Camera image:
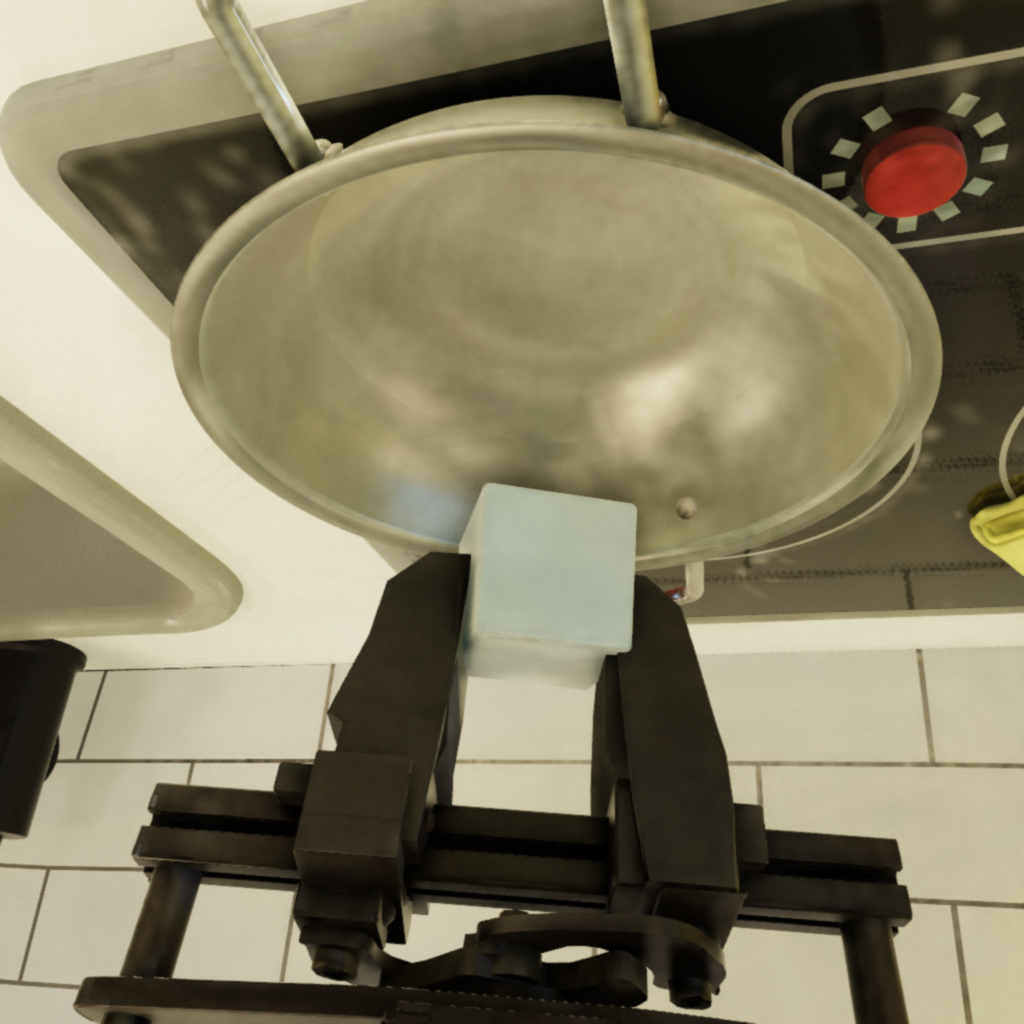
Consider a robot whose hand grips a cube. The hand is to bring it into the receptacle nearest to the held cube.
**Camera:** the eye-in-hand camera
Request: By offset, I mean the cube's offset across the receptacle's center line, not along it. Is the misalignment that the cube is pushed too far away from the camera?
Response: Yes

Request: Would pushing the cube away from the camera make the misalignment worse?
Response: Yes

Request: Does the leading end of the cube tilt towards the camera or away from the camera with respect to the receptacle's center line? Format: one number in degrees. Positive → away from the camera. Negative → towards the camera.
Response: -1.9

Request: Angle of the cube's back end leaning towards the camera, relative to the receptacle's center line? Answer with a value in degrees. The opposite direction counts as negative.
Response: -1.9

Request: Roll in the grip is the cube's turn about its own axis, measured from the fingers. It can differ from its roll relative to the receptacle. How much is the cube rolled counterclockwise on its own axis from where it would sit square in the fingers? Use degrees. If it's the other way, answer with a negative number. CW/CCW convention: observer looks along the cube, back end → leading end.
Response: -11.6

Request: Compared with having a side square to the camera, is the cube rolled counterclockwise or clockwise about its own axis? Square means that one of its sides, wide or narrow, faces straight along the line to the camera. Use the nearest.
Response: Clockwise
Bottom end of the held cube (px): (544,523)
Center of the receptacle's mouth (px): (548,425)
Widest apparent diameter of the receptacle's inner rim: 710 px
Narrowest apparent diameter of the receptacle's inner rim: 407 px
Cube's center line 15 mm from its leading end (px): (539,611)
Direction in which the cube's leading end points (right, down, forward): [0.07, -0.90, 0.43]
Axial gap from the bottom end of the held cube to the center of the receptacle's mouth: 1 mm
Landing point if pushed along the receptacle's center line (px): (545,516)
